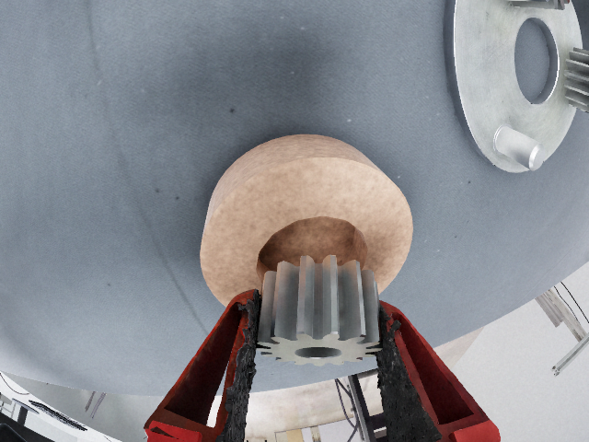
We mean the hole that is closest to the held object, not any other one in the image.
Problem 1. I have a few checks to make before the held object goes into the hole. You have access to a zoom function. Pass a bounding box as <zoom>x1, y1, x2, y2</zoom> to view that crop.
<zoom>220, 180, 420, 380</zoom>
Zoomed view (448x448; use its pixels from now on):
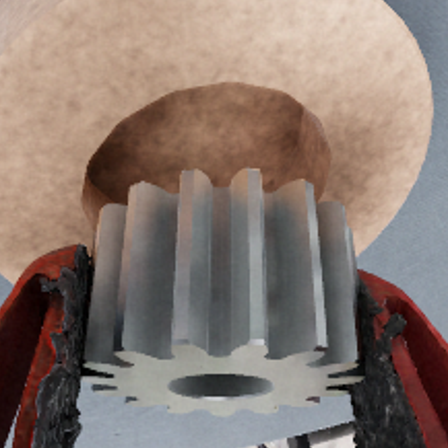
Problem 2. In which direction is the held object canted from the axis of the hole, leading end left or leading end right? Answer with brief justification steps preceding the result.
Leading end at [223, 239]
20 mm back along its center line: [221, 354]
If it were straight, that would be at [253, 338]
The difference has a component of 36.1 px left
At about 6.87 px/mm, that's 36.1 / 6.87 = 5.3 mm
Its tail end leans asin(5.3 / 20) = 15° that way, so its leading end points right
So: right
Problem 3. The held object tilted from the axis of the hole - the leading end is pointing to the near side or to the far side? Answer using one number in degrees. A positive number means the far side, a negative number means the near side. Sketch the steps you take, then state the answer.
If it were straight, the held object would be seen about 50° from end-on
It's seen about 61° from end-on
Its tail end leans 61 - 50 = 11° to the far side, so its leading end points to the near side
So: -11
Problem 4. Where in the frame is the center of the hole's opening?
[210, 190]
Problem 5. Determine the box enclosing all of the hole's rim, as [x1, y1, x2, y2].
[81, 83, 330, 272]
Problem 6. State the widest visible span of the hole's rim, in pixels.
255 px
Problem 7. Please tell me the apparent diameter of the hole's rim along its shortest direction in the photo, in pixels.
182 px
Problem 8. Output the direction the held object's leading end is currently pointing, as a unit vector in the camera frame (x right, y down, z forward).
[0.06, -0.73, 0.68]
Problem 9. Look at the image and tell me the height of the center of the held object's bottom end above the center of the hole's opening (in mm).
9.6 mm
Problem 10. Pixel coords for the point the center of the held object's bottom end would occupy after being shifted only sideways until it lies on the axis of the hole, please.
[223, 229]
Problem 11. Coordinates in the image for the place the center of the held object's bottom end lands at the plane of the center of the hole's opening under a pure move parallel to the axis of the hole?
[210, 199]
